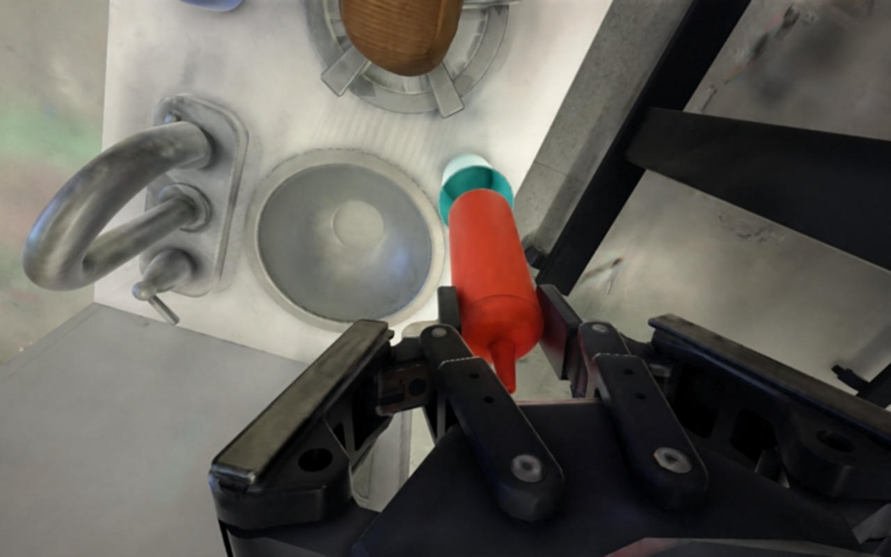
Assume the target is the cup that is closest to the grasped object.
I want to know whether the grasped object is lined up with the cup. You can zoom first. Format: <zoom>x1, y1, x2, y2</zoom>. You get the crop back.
<zoom>270, 50, 650, 430</zoom>
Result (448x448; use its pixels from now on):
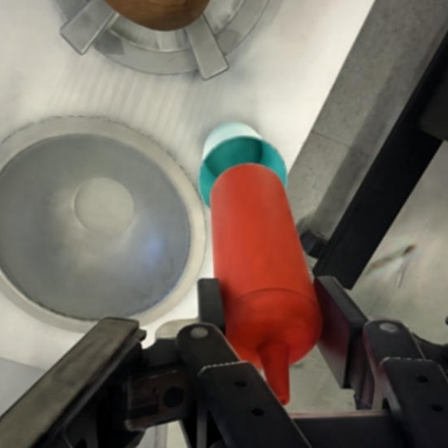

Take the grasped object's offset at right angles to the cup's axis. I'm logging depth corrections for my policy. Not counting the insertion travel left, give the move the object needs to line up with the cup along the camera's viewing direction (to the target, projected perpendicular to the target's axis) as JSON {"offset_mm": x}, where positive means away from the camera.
{"offset_mm": 6.2}

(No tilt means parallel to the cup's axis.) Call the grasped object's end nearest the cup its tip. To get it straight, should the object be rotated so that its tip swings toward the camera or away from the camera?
Away from the camera

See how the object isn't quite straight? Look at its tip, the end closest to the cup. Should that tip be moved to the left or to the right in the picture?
Left

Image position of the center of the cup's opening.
[242, 181]

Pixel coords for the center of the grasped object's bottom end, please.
[247, 195]

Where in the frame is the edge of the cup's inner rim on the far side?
[255, 219]

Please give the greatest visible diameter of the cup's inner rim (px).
87 px

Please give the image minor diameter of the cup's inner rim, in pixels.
82 px

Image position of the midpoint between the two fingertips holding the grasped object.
[263, 301]

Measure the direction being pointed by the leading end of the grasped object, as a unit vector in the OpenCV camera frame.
[-0.02, -0.63, 0.77]

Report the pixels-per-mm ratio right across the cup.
1.9

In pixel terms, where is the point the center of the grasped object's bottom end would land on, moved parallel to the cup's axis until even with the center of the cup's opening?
[238, 170]

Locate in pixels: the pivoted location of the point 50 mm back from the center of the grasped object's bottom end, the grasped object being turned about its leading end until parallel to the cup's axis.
[261, 238]

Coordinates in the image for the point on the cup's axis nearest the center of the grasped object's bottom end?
[251, 207]
